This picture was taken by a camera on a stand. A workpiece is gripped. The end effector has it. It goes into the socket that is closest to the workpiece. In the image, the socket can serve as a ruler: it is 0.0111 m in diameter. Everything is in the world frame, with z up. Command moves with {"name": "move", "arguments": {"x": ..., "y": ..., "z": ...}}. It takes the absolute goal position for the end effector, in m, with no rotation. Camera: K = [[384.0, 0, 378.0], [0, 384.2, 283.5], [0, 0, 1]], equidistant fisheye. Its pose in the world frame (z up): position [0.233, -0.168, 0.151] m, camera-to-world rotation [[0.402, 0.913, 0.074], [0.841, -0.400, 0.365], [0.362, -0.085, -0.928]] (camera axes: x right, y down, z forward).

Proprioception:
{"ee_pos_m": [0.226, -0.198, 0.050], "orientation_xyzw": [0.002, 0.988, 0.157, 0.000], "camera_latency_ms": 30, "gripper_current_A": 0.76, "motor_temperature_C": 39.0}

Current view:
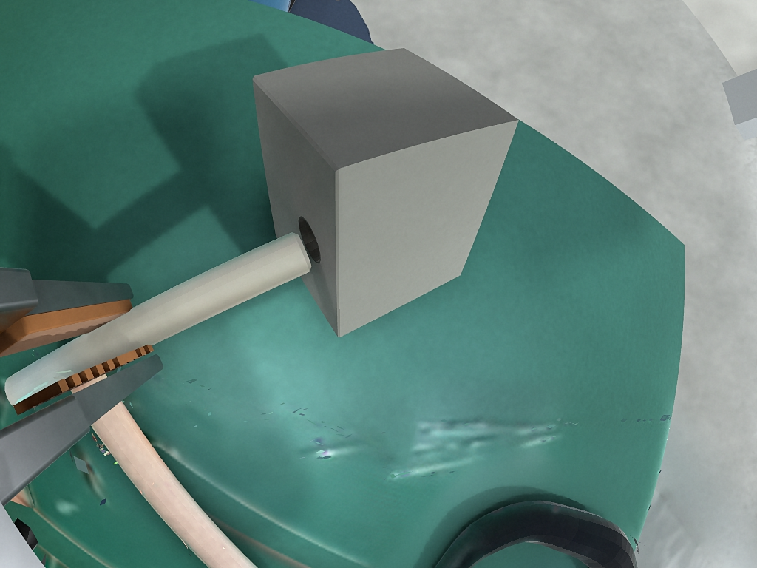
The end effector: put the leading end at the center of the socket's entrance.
{"name": "move", "arguments": {"x": 0.224, "y": -0.196, "z": 0.052}}
